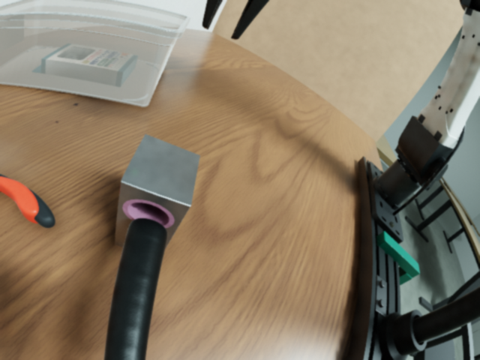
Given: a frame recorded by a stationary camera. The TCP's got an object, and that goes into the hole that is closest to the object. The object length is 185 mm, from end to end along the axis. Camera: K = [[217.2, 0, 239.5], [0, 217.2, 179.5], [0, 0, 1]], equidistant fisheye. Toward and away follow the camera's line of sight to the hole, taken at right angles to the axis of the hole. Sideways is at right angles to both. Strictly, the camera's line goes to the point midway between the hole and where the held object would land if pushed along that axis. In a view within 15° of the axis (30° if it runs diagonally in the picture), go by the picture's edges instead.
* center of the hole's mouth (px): [148, 215]
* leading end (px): [150, 224]
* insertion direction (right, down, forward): [-0.02, -0.71, 0.71]
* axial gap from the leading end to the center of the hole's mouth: 3.1 mm
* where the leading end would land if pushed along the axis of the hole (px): [151, 219]
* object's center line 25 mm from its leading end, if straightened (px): [138, 272]
